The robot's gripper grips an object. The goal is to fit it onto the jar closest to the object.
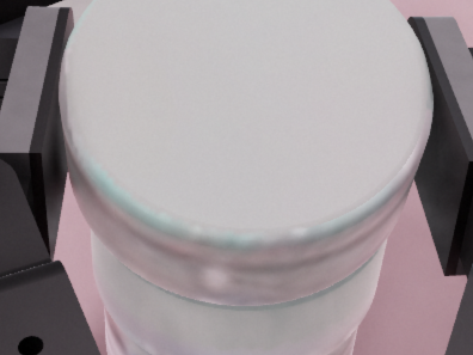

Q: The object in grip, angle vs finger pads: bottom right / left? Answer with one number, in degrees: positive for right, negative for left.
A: 0
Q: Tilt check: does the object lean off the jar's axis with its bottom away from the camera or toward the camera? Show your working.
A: Bottom at (240, 144)
20 mm back along its center line: (248, 71)
If it were straight, that would be at (248, 50)
The difference has a component of 18.2 px toward the camera
At about 4.4 px/mm, that's 18.2 / 4.4 = 4.1 mm
Its rear end leans asin(4.1 / 20) = 12° that way, so its bottom points away from the camera
Final answer: Away
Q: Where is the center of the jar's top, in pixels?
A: (242, 182)
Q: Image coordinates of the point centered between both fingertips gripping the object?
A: (241, 66)
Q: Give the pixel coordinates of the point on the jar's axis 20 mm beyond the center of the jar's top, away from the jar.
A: (249, 94)
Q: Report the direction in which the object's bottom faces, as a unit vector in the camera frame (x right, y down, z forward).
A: [-0.07, 0.63, 0.77]
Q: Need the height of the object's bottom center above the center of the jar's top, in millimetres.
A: 9.0 mm
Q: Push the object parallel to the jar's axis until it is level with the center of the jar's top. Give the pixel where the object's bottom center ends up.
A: (237, 182)
